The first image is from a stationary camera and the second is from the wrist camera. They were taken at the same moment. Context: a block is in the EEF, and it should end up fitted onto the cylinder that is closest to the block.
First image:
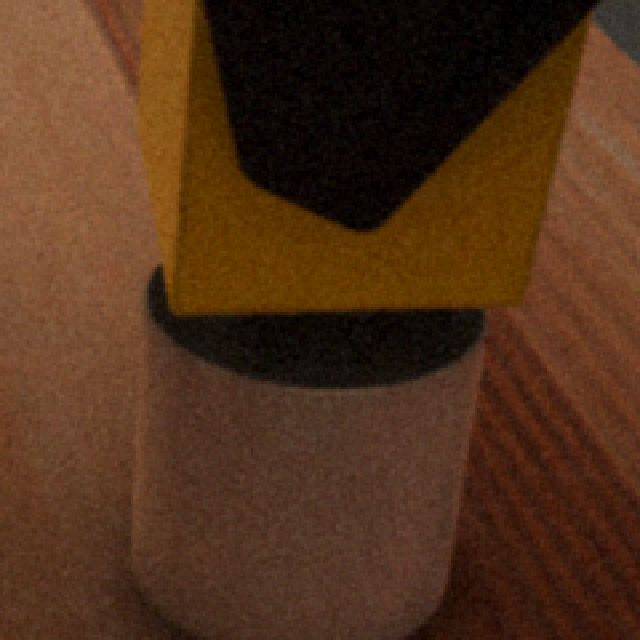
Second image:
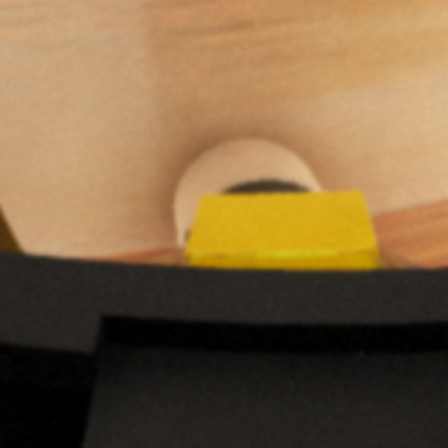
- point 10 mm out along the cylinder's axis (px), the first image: [325, 196]
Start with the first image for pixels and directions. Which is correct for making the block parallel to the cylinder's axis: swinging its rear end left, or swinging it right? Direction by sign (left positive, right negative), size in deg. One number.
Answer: 2
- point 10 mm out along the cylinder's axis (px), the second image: [272, 273]
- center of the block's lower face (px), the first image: [319, 213]
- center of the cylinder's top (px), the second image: [264, 253]
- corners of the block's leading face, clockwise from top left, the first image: [135, 124], [450, 119], [524, 312], [170, 321]
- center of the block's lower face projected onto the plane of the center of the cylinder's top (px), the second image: [277, 253]
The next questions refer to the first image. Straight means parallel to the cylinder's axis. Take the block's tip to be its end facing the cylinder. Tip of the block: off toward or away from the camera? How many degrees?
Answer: Away, 9°
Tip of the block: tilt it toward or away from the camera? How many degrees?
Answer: Toward, 9°
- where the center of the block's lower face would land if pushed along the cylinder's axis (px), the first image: [312, 286]
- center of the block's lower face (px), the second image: [283, 267]
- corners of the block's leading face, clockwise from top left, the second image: [199, 193], [363, 189], [364, 335], [205, 338]
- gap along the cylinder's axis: 7.2 mm
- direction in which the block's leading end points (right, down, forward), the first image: [-0.04, 0.71, 0.70]
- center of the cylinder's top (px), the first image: [315, 299]
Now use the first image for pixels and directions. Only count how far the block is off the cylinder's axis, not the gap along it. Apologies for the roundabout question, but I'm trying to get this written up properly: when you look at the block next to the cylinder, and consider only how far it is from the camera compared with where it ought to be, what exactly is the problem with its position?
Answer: It's too far from the camera
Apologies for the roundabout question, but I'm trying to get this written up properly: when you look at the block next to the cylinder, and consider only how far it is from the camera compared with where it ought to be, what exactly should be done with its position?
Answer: Move it closer to the camera
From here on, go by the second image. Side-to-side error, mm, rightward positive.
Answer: 2.1 mm
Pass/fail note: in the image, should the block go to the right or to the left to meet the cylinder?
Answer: To the left
